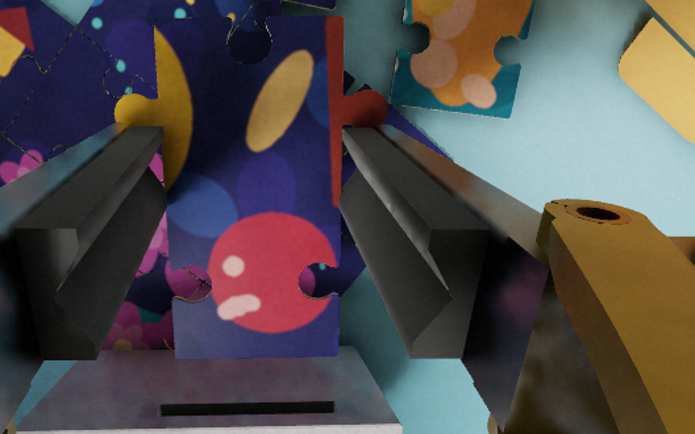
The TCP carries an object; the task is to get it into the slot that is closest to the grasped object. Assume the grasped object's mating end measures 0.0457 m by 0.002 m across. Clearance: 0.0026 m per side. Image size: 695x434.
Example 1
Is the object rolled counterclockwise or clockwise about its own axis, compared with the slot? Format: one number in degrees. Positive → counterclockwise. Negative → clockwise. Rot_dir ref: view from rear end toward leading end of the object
-1
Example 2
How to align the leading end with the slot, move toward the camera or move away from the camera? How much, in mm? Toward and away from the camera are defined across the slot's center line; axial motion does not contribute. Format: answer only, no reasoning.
0.2 mm toward
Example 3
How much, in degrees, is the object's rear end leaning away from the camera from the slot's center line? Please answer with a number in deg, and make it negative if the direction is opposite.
-5
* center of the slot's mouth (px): (247, 408)
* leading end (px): (257, 356)
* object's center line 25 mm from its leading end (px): (254, 271)
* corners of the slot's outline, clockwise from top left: (160, 404), (334, 401), (338, 412), (155, 416)
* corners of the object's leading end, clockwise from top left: (177, 357), (336, 353), (337, 356), (175, 360)
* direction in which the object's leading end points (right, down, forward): [0.02, 0.97, 0.23]
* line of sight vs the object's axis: 64 deg
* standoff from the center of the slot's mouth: 15.3 mm
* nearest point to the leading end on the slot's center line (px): (246, 357)
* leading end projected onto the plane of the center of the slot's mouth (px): (257, 408)
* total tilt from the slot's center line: 5 deg
